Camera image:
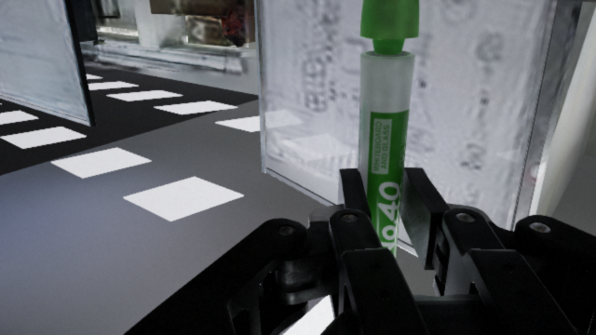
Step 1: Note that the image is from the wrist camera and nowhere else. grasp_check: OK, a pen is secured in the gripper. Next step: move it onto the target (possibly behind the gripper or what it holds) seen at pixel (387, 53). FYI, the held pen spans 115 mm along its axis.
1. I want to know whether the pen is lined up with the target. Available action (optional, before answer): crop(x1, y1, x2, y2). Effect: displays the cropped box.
crop(330, 20, 450, 140)
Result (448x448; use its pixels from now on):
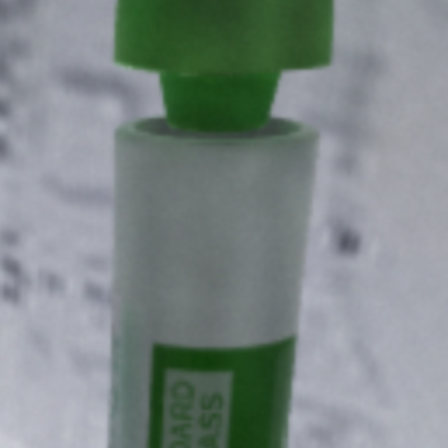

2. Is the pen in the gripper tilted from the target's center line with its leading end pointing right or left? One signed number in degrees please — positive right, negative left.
0

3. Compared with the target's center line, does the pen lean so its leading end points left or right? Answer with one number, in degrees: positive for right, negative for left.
0

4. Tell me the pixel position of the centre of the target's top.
(216, 126)

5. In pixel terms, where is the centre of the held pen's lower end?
(216, 126)

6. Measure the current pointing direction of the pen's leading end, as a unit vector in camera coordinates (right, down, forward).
[-0.02, -0.92, -0.39]

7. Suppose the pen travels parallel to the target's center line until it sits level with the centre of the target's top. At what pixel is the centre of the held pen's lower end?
(216, 121)

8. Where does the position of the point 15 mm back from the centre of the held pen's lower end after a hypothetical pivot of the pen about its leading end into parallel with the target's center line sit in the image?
(206, 289)
